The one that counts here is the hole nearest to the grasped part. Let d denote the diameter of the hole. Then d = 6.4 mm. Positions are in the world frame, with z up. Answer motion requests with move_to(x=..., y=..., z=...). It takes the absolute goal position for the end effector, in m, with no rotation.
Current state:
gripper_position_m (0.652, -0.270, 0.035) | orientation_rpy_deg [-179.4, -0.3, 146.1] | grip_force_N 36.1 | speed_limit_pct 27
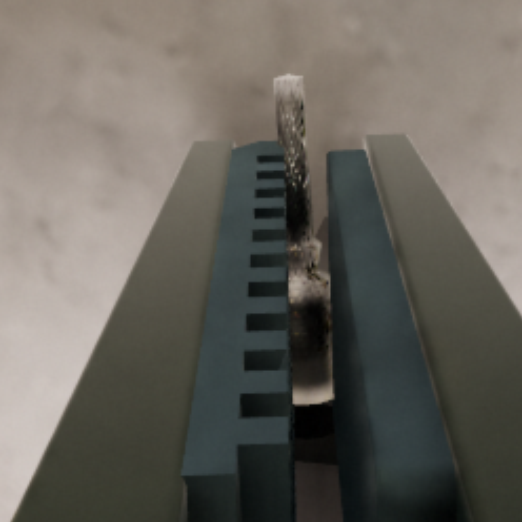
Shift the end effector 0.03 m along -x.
move_to(x=0.622, y=-0.270, z=0.035)
